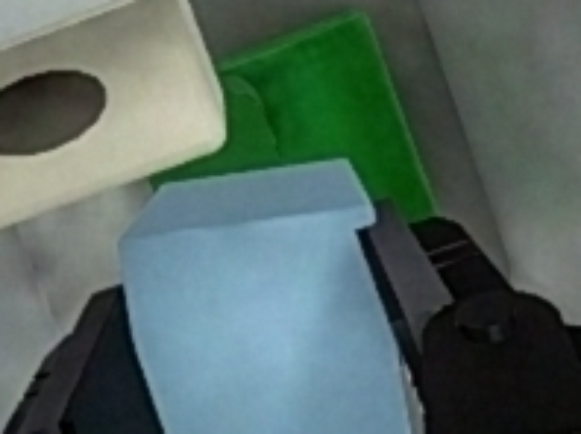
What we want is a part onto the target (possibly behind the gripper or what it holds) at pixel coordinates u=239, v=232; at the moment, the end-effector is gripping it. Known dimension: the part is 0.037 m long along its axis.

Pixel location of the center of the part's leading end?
(267, 262)
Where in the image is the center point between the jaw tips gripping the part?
(262, 321)
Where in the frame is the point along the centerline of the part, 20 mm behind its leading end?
(265, 302)
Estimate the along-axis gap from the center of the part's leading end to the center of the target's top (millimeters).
17.1
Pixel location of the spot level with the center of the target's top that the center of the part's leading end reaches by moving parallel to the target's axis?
(261, 229)
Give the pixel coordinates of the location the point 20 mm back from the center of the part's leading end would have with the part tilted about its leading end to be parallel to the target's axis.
(277, 312)
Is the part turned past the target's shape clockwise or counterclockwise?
clockwise
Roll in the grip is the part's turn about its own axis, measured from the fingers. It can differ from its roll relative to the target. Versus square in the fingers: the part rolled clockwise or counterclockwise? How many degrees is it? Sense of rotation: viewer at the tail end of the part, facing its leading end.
11° clockwise
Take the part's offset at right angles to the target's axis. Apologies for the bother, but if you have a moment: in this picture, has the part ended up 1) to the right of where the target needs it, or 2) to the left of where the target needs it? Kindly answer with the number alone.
1
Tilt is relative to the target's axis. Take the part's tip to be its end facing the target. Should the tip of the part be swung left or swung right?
It should be swung left.
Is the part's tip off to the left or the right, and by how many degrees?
The right, 5°
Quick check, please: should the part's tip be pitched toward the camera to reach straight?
Yes
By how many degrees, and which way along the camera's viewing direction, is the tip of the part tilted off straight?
5° away from the camera
